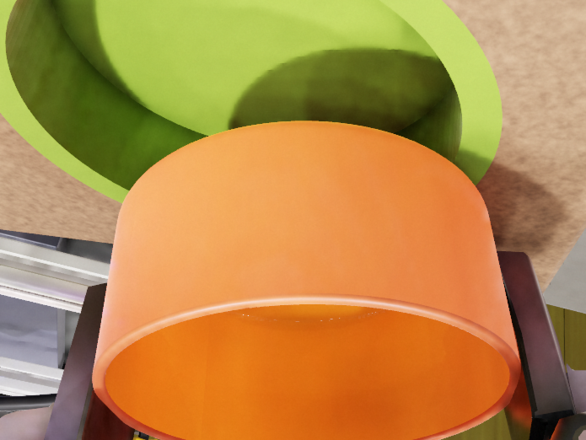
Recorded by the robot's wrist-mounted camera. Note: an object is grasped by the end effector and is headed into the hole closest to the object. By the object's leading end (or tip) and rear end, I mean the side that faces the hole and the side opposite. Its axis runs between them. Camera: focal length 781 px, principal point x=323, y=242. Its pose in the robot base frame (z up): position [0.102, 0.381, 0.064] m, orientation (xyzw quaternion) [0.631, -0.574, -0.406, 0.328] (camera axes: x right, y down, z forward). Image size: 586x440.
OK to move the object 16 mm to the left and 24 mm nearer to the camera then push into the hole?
Not yet. Swing the object's rear end 8.2° to the left and 5.7° further from the camera, pivoting on its leading end. Then make that move, and slide it straight in.
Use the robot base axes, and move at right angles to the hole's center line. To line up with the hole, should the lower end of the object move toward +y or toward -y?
+y
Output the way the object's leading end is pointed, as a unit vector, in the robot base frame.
[-0.08, 0.16, -0.98]
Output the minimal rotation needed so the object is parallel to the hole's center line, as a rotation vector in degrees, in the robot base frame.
[-9, -4, 0]
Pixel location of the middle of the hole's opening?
x=235, y=119
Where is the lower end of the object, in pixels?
x=305, y=232
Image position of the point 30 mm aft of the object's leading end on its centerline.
x=307, y=377
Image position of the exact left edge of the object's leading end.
x=122, y=219
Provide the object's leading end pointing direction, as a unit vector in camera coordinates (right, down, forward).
[-0.02, -0.85, 0.52]
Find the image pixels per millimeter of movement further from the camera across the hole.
3.4
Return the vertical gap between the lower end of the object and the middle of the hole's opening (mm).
6 mm
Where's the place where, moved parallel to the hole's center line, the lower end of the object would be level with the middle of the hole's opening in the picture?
x=310, y=205
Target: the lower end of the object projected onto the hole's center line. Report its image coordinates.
x=228, y=149
